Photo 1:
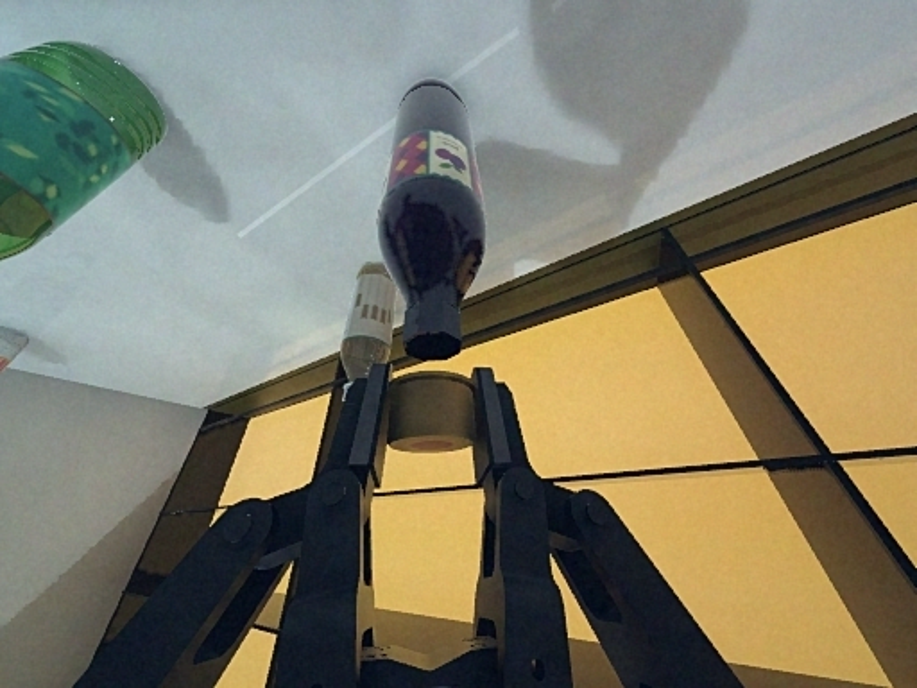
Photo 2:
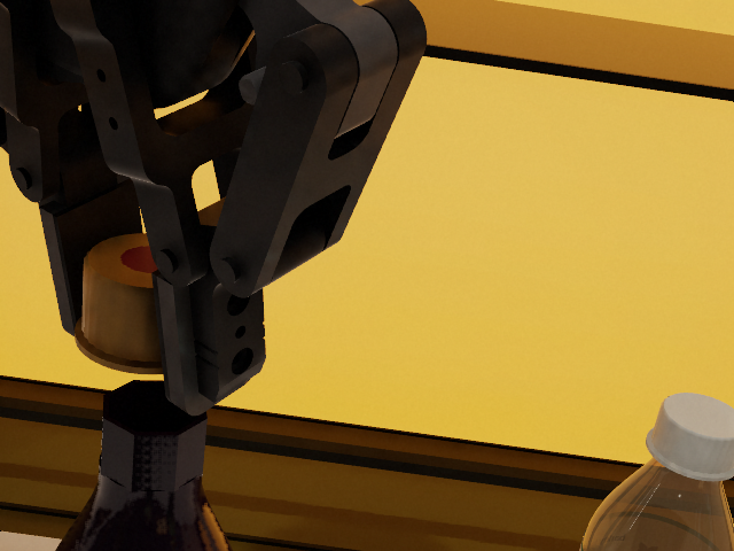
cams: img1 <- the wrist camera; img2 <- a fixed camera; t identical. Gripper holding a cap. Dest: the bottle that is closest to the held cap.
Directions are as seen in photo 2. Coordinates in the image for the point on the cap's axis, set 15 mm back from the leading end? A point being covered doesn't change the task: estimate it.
(151, 279)

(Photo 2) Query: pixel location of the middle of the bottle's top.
(155, 406)

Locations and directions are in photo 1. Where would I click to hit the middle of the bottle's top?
(432, 348)

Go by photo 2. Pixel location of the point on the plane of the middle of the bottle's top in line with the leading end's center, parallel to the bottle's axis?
(144, 411)

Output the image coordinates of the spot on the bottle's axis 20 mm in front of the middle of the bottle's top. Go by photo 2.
(159, 334)

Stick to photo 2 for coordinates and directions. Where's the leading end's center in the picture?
(148, 337)

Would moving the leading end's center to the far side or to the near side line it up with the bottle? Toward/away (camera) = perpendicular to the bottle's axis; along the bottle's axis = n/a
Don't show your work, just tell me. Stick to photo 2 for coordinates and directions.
far side

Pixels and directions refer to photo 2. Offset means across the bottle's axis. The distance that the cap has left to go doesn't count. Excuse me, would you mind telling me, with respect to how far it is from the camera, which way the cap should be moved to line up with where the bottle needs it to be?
Farther from the camera

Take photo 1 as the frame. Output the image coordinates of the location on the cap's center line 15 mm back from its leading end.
(432, 430)

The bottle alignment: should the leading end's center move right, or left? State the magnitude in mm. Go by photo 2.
right, 2.6 mm

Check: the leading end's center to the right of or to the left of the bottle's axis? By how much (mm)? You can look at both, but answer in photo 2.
left, 2.6 mm

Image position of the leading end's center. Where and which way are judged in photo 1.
(432, 389)

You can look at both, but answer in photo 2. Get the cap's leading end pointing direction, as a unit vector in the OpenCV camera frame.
[-0.13, 0.89, 0.43]

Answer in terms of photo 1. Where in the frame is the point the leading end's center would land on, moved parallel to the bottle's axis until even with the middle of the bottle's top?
(433, 343)

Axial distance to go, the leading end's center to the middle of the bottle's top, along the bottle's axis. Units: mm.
20.4 mm

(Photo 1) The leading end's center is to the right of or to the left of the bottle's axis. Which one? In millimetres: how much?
right, 0.1 mm
